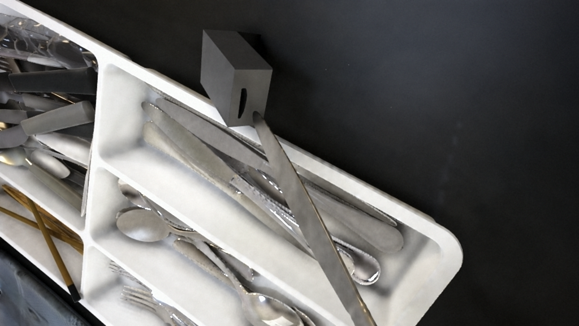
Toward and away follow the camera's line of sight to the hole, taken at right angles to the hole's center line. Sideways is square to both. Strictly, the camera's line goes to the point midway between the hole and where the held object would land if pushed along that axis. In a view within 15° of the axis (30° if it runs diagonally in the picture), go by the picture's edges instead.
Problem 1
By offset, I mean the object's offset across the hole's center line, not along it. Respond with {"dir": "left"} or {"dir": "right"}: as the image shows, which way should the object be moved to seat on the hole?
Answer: {"dir": "left"}
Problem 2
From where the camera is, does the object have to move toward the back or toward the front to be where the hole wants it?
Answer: front
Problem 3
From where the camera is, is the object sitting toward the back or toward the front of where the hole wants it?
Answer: back
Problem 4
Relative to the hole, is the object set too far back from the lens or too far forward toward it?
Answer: Too far back from the lens, 7.8 mm.
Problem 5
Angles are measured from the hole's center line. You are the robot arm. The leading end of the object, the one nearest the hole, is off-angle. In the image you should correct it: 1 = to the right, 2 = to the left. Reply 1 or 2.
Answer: 2
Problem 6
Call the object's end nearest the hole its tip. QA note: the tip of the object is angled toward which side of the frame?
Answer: Right
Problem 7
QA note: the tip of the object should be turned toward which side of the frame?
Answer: Left
